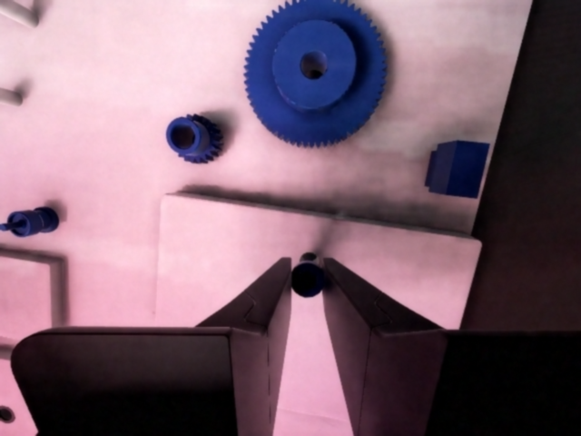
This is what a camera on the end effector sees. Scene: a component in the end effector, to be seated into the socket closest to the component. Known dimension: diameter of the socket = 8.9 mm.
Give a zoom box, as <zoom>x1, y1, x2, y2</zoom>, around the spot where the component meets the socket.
<zoom>260, 220, 360, 320</zoom>
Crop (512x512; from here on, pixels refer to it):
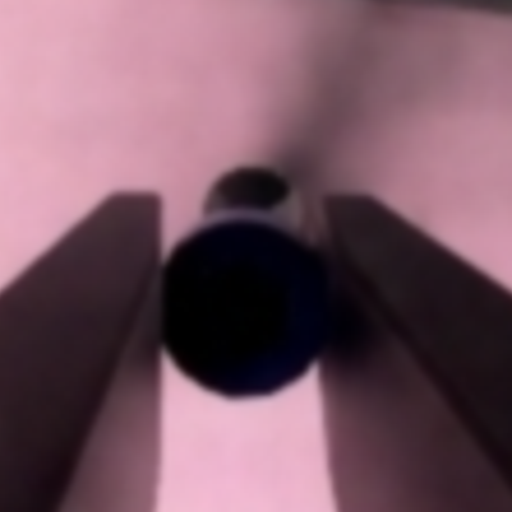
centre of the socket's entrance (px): (252, 214)
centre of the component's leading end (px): (246, 247)
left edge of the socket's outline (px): (203, 211)
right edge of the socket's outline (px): (300, 217)
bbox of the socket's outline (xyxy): [204, 167, 300, 260]
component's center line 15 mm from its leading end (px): (245, 274)
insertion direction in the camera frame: [0.08, -0.17, 0.98]
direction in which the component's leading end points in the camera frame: [0.07, 0.04, 1.00]
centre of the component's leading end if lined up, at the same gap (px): (251, 220)
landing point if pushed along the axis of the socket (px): (247, 239)
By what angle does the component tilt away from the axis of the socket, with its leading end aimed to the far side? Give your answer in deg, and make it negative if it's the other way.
+12.0
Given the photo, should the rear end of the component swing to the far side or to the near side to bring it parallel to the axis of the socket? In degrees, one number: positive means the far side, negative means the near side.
+12.0
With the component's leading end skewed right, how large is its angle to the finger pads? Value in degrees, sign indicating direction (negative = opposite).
+3.7
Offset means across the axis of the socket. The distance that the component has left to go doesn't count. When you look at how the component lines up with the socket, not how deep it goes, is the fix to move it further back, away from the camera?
No
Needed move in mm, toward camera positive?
2.5 mm
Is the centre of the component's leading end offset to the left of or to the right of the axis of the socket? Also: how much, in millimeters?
left, 0.4 mm
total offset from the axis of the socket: 2.6 mm
